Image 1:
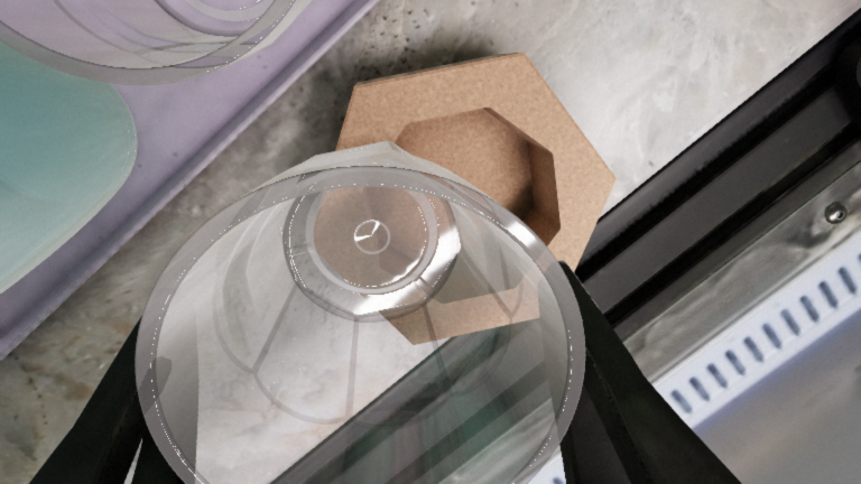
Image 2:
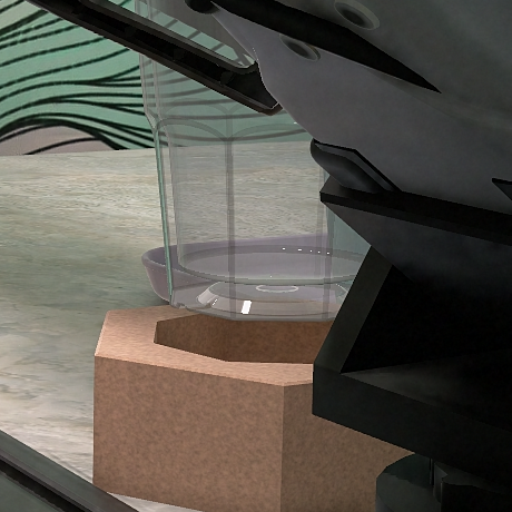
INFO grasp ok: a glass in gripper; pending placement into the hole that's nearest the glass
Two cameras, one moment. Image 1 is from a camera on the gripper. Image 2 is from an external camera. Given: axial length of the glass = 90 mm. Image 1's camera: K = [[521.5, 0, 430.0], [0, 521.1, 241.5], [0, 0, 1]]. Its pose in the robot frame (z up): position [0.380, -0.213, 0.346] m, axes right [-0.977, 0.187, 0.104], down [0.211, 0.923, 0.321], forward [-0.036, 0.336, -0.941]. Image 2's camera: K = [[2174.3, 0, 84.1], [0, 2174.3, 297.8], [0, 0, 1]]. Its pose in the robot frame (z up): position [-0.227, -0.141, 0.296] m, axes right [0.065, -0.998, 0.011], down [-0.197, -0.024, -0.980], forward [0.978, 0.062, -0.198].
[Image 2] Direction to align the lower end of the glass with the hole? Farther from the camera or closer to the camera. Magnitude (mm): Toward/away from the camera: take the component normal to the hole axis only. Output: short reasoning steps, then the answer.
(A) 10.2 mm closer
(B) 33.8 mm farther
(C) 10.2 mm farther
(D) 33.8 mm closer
Image 2: leading end at (276, 301), hole at (279, 335)
Image 1: leading end at (372, 233), hole at (464, 211)
Let g be the gap along the axis, d the offset away from image 2's camera, and s the offset to the right in image 2
s ≈ -1.1 mm
In image 2 it looks 9.8 mm out along the axis: 0.98 g + 0.21 d = 9.8
In image 1 it looks -31.5 mm across the axis (right is positive): -0.92 d + 0.38 s = -31.5
Solving: g = 2.8 mm, d = 33.8 mm
Final answer: D
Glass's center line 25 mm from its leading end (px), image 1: (372, 259)
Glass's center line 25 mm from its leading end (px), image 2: (278, 215)
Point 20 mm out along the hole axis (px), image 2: (281, 263)
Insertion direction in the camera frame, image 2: [-0.01, 0.98, 0.20]
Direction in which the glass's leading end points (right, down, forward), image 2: [0.00, 0.98, 0.20]
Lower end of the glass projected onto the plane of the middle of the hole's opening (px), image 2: (276, 310)
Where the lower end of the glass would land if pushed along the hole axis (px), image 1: (372, 231)
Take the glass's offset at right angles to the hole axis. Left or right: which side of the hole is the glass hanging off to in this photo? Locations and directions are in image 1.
left
